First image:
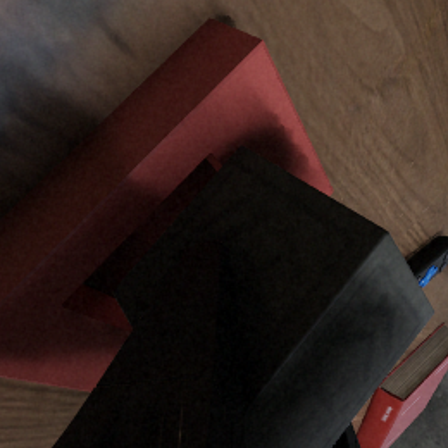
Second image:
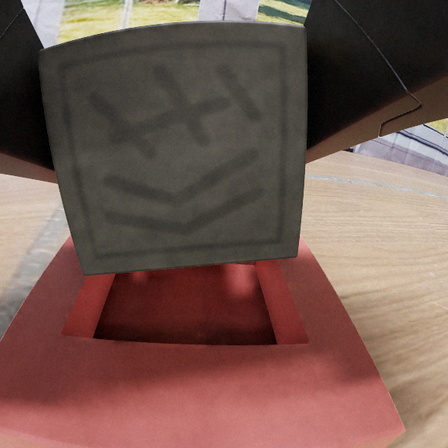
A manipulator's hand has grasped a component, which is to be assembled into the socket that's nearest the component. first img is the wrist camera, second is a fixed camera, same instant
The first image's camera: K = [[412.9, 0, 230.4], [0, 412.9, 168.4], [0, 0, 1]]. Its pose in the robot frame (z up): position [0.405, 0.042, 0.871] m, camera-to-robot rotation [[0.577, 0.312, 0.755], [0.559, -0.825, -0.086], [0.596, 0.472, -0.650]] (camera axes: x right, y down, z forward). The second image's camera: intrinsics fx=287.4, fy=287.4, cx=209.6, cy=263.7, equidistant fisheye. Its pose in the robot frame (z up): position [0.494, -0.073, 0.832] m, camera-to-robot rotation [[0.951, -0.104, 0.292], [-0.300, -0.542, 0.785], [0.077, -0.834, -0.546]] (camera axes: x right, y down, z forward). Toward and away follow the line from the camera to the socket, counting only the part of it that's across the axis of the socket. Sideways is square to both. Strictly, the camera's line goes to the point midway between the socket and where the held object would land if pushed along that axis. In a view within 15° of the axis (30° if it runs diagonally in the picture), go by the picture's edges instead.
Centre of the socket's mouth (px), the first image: (186, 261)
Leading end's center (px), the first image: (224, 252)
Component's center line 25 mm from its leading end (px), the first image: (272, 299)
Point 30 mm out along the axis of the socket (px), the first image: (240, 324)
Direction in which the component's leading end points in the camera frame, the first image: [-0.56, -0.38, 0.74]
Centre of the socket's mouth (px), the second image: (187, 265)
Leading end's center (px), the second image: (187, 220)
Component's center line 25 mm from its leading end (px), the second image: (180, 141)
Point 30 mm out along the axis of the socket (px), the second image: (192, 164)
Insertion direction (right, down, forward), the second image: [-0.08, 0.83, 0.55]
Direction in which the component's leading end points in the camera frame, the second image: [0.05, 0.85, 0.53]
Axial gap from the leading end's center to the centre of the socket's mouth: 9 mm
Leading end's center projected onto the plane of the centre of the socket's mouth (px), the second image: (186, 246)
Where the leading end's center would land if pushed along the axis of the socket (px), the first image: (208, 236)
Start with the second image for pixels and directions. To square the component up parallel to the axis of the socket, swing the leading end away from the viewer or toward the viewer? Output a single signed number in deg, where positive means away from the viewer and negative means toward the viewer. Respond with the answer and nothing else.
1.5
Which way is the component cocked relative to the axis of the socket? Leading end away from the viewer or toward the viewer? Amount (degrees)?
Toward, 1.5°
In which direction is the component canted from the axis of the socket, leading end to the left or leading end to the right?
Right
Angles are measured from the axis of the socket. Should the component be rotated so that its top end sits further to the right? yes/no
yes
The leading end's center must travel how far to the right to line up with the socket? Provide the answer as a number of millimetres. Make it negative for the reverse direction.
1
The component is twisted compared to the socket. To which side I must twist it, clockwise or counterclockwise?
Clockwise
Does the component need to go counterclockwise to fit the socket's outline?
No
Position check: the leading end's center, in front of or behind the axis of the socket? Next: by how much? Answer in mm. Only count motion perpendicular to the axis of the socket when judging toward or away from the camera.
Behind, 11 mm
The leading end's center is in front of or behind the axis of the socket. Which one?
Behind
